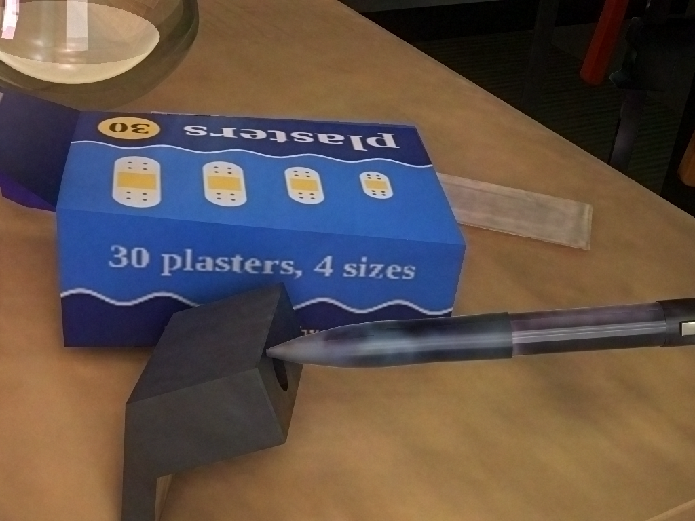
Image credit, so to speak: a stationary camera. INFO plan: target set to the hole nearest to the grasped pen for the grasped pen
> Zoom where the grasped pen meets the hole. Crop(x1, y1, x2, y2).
crop(190, 250, 430, 490)
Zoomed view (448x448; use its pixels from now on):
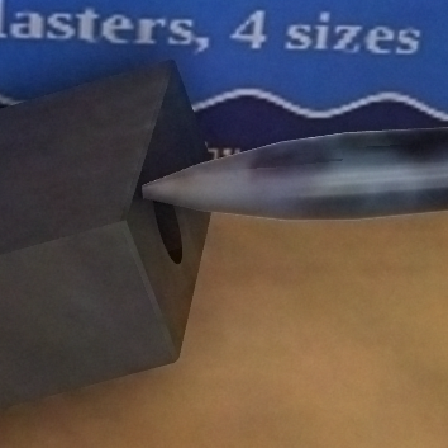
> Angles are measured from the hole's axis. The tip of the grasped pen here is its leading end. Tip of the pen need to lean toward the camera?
No
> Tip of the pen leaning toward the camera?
Yes
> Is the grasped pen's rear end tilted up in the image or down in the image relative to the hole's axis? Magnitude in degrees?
Down, 11 deg
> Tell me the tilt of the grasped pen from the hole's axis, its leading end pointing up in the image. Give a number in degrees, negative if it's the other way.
11
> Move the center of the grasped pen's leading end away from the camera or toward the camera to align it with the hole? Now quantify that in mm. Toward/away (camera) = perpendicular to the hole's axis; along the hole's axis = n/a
Away, 9.7 mm
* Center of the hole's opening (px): x=167, y=223
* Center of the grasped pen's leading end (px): x=142, y=191
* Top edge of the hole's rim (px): x=156, y=180
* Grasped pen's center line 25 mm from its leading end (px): x=366, y=175
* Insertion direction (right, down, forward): [-0.95, 0.28, 0.16]
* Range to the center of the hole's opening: 25.0 cm
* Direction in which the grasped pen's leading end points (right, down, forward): [-1.00, 0.07, -0.01]
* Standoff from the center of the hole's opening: 0.5 mm
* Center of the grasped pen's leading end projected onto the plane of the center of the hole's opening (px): x=138, y=192
